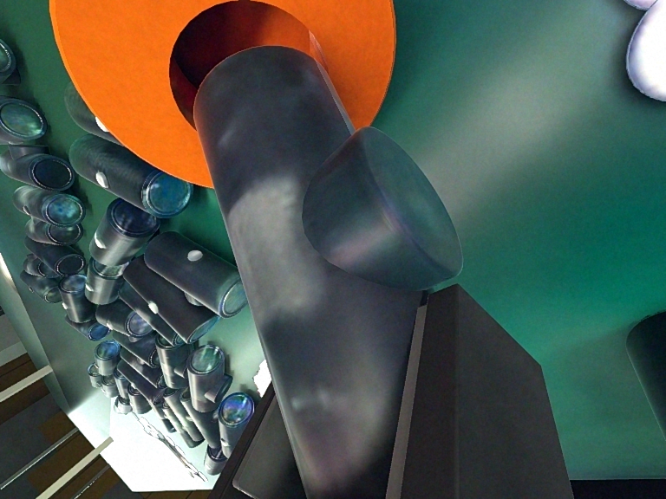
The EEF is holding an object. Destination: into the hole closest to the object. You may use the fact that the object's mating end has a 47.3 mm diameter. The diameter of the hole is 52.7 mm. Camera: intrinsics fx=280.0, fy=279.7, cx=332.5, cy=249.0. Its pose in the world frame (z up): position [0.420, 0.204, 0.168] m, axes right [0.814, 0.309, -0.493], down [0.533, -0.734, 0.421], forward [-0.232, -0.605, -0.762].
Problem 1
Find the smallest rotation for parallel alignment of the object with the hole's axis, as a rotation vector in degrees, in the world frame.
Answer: [-5, -8, 4]
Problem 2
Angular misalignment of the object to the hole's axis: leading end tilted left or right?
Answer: Left
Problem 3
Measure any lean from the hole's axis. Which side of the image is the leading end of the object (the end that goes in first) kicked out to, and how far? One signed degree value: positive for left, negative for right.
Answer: 5°
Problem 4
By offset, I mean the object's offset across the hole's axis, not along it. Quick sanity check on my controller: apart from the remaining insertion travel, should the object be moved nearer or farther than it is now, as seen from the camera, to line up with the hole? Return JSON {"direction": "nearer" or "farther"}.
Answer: {"direction": "nearer"}
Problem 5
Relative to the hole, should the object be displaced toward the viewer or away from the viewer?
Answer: Toward the viewer
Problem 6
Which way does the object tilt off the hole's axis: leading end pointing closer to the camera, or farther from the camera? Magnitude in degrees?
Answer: Closer, 9 degrees
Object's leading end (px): (267, 112)
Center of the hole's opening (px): (256, 94)
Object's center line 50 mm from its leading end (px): (318, 240)
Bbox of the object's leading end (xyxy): [192, 42, 330, 158]
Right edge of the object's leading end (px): (331, 94)
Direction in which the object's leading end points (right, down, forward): [-0.36, -0.89, 0.27]
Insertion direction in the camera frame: [-0.28, -0.86, 0.43]
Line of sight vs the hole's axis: 34 degrees
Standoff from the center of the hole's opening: 7.7 mm
